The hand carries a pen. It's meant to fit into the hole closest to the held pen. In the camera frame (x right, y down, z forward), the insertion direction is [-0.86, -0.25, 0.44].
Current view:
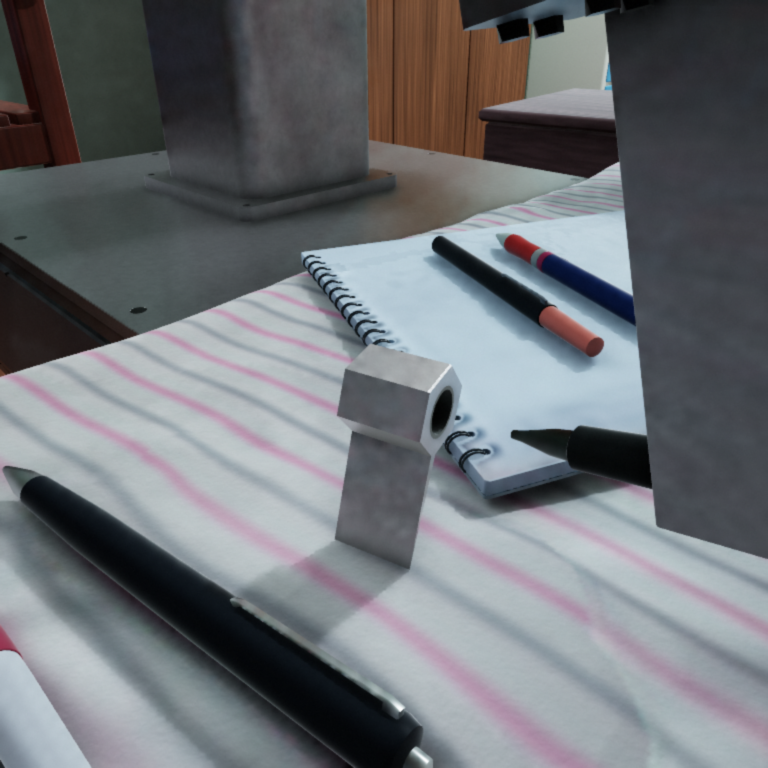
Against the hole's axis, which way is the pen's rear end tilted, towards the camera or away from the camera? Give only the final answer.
Towards
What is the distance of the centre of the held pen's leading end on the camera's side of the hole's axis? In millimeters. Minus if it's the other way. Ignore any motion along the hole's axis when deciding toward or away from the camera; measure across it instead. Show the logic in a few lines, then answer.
Leading end at (513, 434), hole at (442, 412)
Gap along the axis ≈ 17.6 mm
Pushed straight in, it lands at (442, 413)
Its miss has a component of 0.2 px away from the camera
Scale that way ≈ 1.48 px/mm
Offset = 0.2 / 1.48 = 0.1 mm
Answer: -0.1
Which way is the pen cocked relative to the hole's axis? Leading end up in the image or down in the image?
Down
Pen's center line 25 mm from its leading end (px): (618, 455)
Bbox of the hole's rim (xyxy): [431, 389, 452, 435]
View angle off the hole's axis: 70°
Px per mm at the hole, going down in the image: 4.2
